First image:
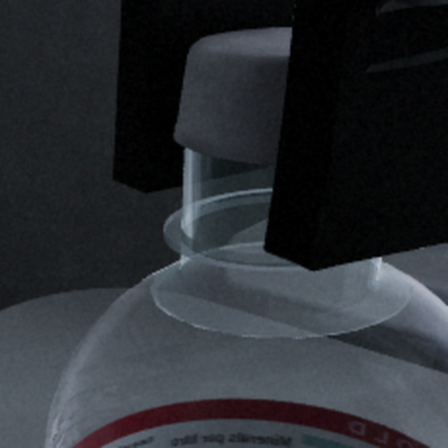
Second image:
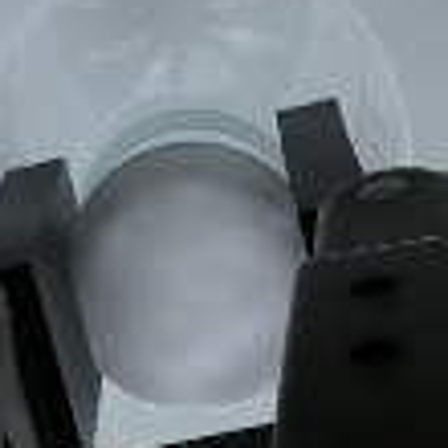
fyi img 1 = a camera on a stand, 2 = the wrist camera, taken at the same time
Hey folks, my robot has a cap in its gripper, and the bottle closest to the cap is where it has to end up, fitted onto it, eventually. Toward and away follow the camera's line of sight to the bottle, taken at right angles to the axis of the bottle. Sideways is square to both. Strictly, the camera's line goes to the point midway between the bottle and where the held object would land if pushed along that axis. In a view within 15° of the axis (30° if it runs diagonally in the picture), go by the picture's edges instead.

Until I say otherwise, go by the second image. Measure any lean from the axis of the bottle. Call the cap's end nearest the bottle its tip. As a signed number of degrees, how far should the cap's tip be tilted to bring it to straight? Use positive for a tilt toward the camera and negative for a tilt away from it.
-6°

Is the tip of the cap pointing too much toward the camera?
Yes
